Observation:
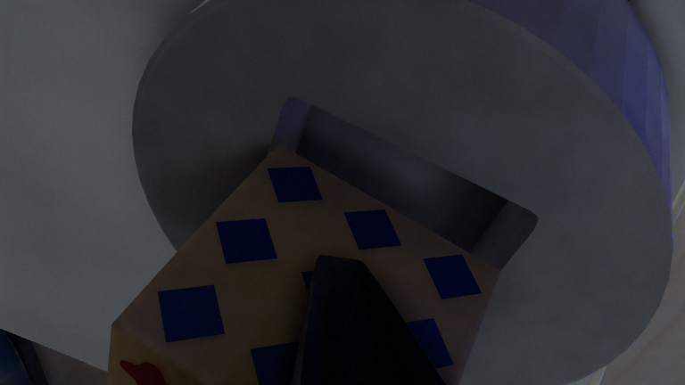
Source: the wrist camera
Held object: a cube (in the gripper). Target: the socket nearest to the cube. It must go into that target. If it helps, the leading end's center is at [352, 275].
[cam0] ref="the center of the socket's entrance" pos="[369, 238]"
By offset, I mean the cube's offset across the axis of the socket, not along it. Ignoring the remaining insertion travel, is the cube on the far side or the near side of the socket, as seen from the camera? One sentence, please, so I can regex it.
It is on the far side.
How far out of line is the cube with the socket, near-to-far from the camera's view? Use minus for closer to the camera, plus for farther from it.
+11 mm
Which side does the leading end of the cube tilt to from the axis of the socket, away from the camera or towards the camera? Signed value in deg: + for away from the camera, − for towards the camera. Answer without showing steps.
1.4
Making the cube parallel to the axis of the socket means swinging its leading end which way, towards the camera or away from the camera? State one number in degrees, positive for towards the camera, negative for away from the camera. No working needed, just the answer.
1.4
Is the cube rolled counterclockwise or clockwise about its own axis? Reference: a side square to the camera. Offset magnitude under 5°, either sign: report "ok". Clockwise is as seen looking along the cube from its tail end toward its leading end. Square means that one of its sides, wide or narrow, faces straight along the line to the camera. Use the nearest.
ok
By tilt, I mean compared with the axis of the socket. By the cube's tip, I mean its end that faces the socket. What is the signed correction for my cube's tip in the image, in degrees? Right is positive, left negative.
-5.6°
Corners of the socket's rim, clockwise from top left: [283, 91], [545, 216], [434, 351], [238, 254]
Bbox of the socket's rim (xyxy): [238, 91, 545, 351]
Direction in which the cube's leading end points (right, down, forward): [0.42, -0.57, 0.70]
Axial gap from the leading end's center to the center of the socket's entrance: 4 mm
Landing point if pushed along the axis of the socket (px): [358, 264]
